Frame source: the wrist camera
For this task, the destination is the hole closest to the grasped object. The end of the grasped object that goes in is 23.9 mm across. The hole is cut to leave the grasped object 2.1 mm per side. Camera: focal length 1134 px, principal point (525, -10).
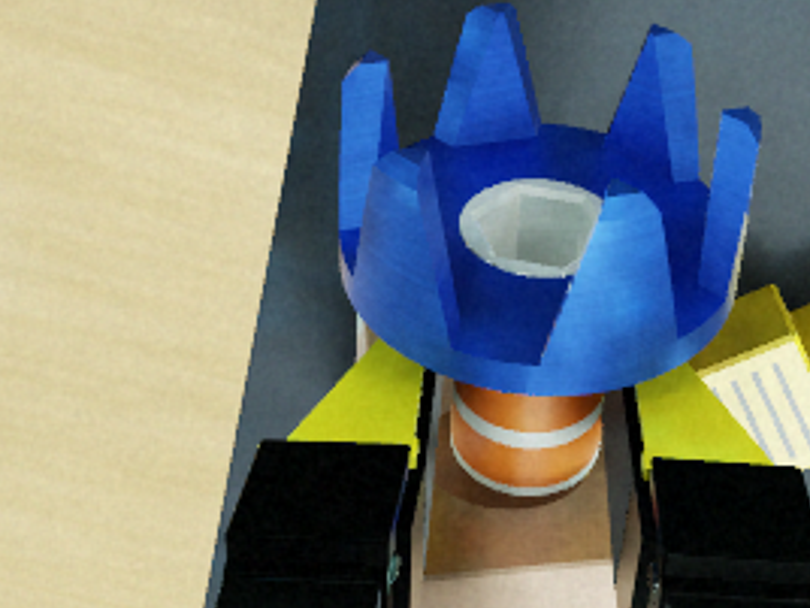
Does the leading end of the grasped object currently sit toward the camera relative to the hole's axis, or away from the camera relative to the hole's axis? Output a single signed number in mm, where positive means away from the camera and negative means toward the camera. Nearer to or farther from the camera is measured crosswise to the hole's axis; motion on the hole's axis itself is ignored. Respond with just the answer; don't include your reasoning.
-2
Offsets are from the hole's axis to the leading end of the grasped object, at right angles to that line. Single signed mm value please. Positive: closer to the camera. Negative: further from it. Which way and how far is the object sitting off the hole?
2
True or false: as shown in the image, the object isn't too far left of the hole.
True
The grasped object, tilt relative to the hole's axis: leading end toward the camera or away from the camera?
away
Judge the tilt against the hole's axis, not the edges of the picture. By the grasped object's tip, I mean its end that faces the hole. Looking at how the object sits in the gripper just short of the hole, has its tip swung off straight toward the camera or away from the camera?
Its tip has swung 10° away from the camera.
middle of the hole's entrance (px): (506, 450)
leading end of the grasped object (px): (525, 436)
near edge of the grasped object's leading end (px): (521, 497)
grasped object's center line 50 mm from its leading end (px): (544, 173)
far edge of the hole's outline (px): (510, 399)
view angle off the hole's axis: 54°
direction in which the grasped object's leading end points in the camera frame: [-0.05, 0.91, 0.41]
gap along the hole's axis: 4 mm
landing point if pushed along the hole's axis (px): (523, 459)
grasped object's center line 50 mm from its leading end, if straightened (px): (545, 145)
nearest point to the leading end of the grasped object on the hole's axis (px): (507, 427)
